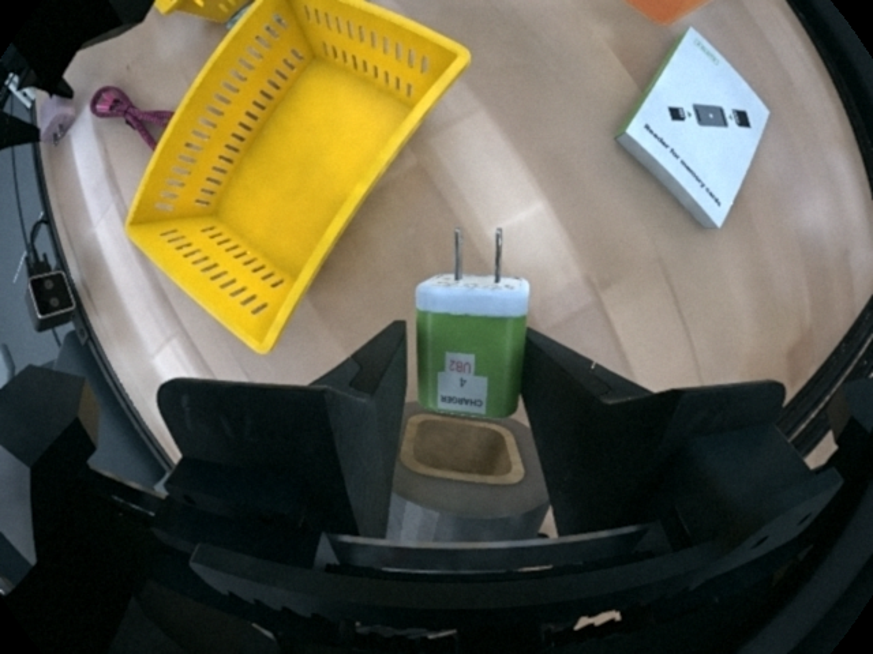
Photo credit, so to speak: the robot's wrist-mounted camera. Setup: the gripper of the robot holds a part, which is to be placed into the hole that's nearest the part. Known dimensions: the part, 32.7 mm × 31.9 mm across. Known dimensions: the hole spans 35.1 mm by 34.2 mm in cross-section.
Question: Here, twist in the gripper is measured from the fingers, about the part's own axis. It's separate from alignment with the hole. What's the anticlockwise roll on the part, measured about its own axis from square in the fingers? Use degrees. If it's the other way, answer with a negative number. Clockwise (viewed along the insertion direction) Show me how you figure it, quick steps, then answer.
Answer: Across its leading end, its midline runs from [426, 390] to [518, 400]
Square in the fingers, that would run from [425, 395] to [517, 395]
So it's rolled about 14° clockwise
Answer: -14

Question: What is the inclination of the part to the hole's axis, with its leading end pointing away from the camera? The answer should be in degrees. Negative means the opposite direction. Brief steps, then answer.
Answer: If it were straight, the part would be seen about 67° from end-on
It's seen about 63° from end-on
Its tail end leans 67 - 63 = 4° nearer to the camera, so its leading end points further from the camera
Answer: 4

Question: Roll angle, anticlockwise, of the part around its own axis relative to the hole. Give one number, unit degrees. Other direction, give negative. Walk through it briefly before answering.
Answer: Across its leading end, its midline runs from [426, 390] to [518, 400]
Matched to the hole, that would run from [425, 394] to [517, 395]
So it's rolled about 13° clockwise
Answer: -13

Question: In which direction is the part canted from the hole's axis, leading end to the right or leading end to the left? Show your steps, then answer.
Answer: Leading end at [471, 395]
50 mm back along its center line: [477, 247]
If it were straight, that would be at [500, 249]
The difference has a component of 23.4 px to the left
At about 3.22 px/mm, that's 23.4 / 3.22 = 7.3 mm
Its tail end leans asin(7.3 / 50) = 8° that way, so its leading end points to the right
Answer: Right
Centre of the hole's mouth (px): [462, 445]
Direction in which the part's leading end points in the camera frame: [0.00, 0.96, 0.28]
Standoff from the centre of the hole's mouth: 20.6 mm
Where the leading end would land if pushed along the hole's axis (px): [460, 445]
